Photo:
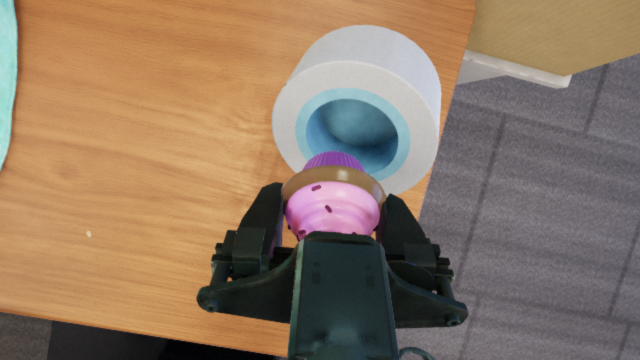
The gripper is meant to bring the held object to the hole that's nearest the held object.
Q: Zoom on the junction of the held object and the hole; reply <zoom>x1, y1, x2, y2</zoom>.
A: <zoom>240, 50, 450, 260</zoom>
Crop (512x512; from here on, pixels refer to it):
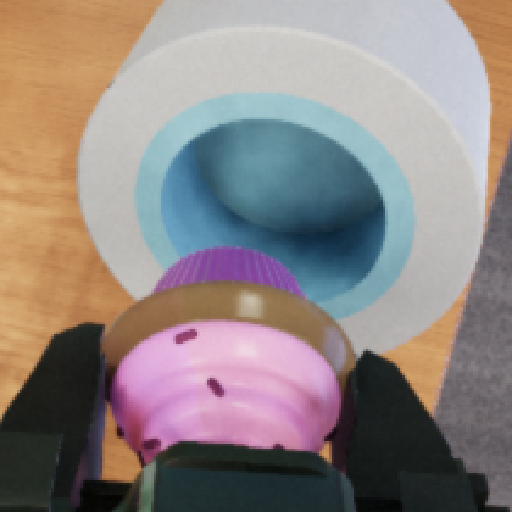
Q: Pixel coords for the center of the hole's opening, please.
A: [270, 220]
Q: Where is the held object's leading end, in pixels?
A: [228, 295]
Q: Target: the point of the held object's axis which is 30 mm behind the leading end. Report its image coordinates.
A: [225, 402]
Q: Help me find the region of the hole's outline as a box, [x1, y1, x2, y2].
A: [161, 118, 386, 306]
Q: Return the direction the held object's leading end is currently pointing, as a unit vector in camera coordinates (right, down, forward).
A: [0.04, -0.72, 0.70]
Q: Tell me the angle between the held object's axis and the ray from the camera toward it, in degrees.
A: 45 degrees
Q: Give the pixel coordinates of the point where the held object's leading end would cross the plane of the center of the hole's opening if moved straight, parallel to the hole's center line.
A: [250, 232]
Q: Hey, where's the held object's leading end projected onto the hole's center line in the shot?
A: [249, 283]
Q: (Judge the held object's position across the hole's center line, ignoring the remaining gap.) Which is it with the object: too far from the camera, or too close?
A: Too far from the camera, 5.2 mm.
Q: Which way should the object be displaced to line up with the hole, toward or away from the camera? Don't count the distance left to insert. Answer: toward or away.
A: toward
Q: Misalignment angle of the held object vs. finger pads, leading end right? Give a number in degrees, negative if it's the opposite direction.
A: 0
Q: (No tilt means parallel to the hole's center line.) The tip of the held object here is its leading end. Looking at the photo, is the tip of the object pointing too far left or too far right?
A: It's pointing too far left.
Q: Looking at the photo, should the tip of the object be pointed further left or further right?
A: It should be pointed further right.
